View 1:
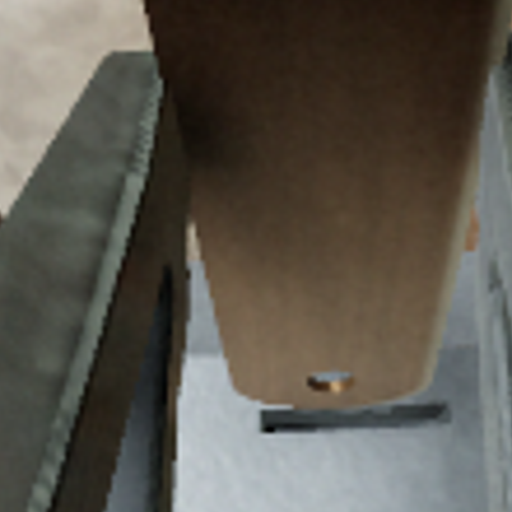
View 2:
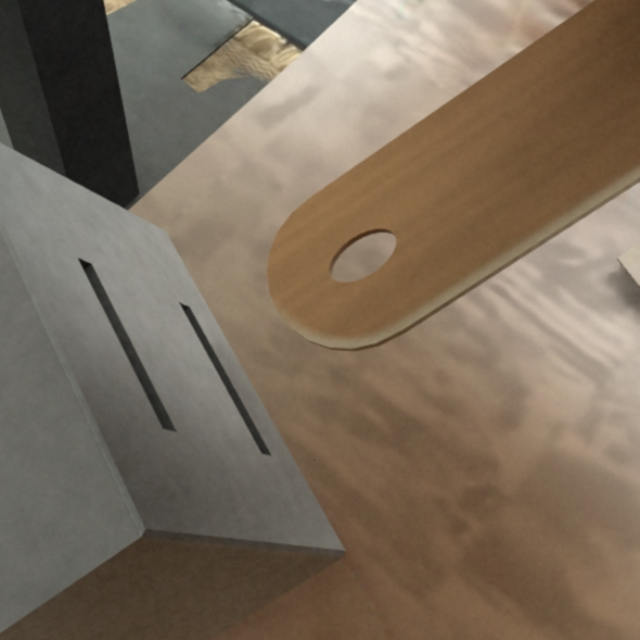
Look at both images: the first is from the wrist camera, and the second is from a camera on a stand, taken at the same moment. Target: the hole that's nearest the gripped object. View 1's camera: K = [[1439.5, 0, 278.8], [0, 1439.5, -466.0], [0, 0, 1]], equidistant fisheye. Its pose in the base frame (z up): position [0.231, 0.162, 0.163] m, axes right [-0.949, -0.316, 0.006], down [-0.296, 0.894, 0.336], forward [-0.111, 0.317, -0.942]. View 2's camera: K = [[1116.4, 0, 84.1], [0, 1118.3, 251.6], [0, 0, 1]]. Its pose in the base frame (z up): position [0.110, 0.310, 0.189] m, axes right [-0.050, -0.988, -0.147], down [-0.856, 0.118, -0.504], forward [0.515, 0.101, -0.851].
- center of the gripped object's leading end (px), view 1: (332, 403)
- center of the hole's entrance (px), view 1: (354, 418)
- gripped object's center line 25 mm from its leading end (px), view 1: (332, 347)
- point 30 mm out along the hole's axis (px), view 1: (361, 386)
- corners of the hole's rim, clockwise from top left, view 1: (258, 409), (449, 402), (450, 424), (258, 432)
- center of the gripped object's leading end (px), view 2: (279, 313)
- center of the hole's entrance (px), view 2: (223, 376)
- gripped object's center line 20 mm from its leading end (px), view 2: (410, 226)
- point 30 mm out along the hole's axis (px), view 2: (411, 240)
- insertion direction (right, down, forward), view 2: [-0.73, 0.59, 0.33]
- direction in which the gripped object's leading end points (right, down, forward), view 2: [-0.79, 0.57, 0.23]
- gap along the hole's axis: 11 mm
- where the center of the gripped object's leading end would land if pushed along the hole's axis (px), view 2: (216, 359)
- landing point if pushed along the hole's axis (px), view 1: (331, 414)

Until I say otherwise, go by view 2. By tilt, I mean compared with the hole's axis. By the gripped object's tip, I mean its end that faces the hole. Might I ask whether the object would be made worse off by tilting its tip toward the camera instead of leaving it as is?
Yes

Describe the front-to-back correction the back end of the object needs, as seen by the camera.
Leaning toward the camera

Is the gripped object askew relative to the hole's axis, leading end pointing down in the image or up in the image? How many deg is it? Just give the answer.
2° up

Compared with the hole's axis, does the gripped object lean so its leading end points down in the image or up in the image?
up

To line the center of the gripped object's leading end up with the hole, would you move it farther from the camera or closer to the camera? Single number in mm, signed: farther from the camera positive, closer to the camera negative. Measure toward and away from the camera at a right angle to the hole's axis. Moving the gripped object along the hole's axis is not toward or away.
-2
